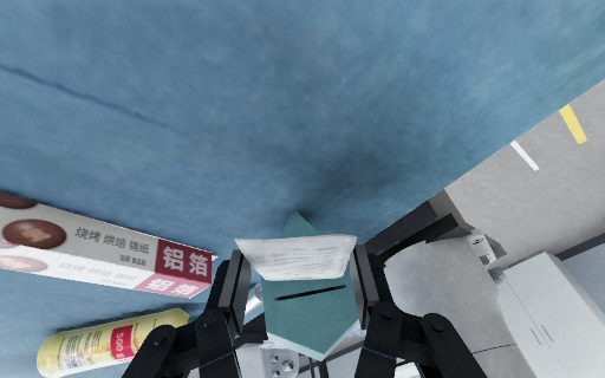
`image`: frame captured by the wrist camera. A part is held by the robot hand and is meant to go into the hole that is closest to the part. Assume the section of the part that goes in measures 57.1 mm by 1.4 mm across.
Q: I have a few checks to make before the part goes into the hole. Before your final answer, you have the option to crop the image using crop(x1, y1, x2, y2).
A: crop(200, 130, 410, 340)
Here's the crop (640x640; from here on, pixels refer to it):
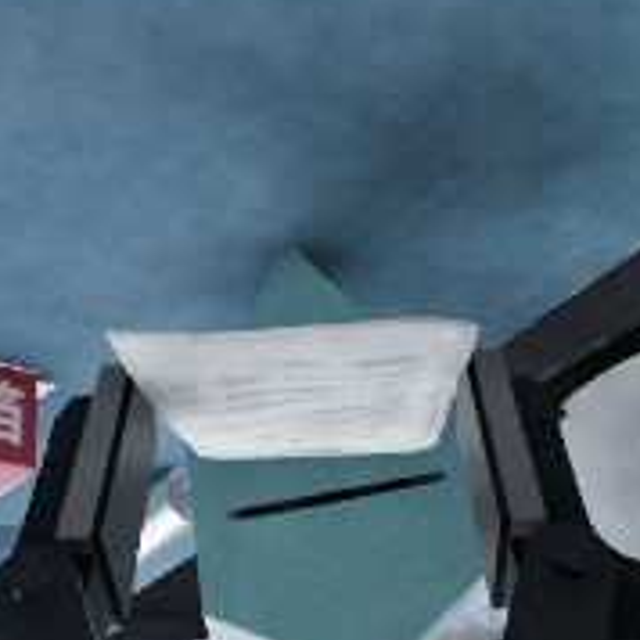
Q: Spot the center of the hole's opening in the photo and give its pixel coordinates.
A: (338, 496)
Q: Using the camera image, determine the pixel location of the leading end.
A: (316, 453)
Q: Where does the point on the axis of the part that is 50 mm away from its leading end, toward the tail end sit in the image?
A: (306, 405)
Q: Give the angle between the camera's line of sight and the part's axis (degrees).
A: 10.8 degrees
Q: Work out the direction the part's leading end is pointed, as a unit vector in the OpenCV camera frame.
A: [0.05, 0.46, 0.89]
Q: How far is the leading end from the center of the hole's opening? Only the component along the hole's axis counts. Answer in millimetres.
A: Unclear from this far: about 45 to 74 mm. A closer look would help.
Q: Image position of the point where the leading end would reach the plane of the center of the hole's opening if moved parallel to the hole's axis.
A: (315, 521)
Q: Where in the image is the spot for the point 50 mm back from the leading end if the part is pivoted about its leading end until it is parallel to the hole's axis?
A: (319, 354)
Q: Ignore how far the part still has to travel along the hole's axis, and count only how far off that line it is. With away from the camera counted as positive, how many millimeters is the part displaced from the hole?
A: -8 mm
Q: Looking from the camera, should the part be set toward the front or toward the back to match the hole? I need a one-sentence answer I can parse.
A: It should be set toward the back.
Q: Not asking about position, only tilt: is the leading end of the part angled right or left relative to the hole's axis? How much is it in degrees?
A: right, 2.3 degrees
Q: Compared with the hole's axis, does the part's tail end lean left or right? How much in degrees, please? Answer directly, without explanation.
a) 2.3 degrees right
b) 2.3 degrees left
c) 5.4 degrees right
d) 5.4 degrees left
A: b
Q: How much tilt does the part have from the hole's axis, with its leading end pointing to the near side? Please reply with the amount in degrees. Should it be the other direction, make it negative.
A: -12.2
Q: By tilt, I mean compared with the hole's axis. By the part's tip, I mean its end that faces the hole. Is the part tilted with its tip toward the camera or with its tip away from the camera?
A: It's tilted 12.2° with its tip away from the camera.
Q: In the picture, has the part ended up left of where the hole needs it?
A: Yes
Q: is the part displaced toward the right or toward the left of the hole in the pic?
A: toward the left
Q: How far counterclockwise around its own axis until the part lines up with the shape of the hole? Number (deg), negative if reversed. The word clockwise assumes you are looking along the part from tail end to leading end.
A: 9.3
